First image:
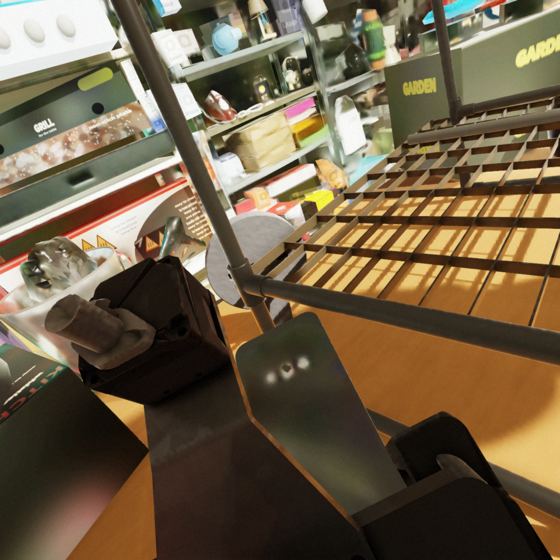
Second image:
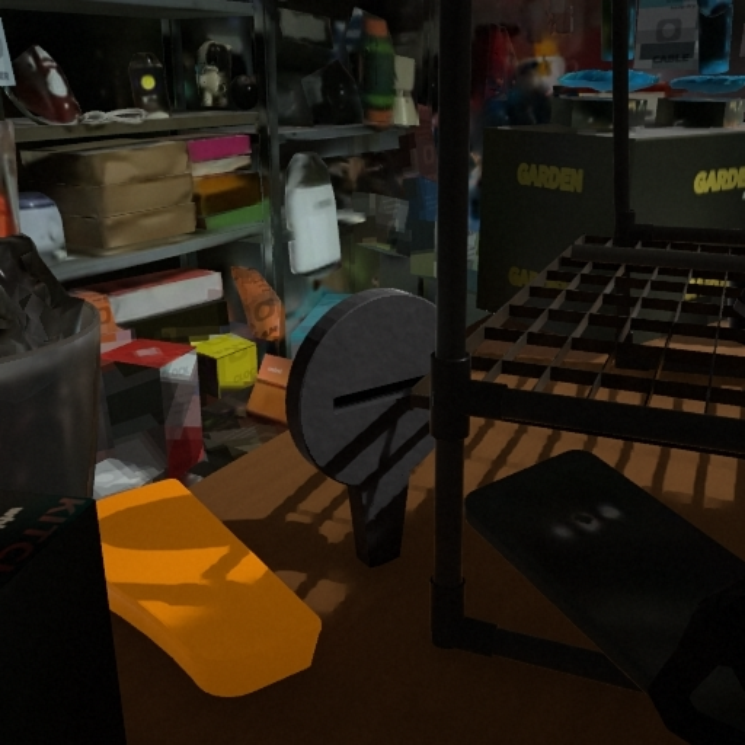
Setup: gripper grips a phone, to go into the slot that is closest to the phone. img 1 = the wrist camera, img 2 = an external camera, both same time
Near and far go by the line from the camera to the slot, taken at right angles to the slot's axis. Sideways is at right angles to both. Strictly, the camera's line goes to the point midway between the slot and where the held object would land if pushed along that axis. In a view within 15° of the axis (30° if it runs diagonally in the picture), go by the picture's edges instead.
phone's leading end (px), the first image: (274, 331)
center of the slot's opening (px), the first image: (258, 265)
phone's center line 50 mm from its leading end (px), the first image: (292, 383)
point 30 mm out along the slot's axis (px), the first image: (265, 276)
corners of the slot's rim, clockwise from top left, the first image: (227, 274), (286, 248), (288, 256), (230, 282)
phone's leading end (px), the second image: (520, 476)
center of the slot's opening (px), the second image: (386, 392)
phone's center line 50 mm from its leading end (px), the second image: (599, 542)
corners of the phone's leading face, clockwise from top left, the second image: (464, 492), (573, 446), (571, 462), (463, 509)
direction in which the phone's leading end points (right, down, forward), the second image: [-0.50, -0.43, 0.75]
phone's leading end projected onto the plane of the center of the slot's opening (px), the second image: (365, 396)
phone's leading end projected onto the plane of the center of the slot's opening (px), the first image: (245, 269)
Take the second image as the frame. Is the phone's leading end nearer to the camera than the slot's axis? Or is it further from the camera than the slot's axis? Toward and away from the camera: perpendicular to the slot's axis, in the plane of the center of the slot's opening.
nearer
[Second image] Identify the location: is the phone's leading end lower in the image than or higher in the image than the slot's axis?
lower
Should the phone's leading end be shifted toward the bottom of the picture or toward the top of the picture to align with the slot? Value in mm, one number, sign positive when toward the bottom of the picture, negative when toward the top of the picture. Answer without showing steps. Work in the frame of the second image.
-7.0
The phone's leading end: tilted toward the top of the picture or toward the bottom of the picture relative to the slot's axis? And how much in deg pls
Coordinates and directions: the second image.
up, 10°
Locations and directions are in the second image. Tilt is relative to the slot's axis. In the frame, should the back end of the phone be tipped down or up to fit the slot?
up
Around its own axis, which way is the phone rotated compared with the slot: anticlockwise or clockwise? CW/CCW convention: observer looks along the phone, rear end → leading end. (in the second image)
anticlockwise
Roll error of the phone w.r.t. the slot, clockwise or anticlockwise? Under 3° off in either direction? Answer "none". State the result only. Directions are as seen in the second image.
anticlockwise
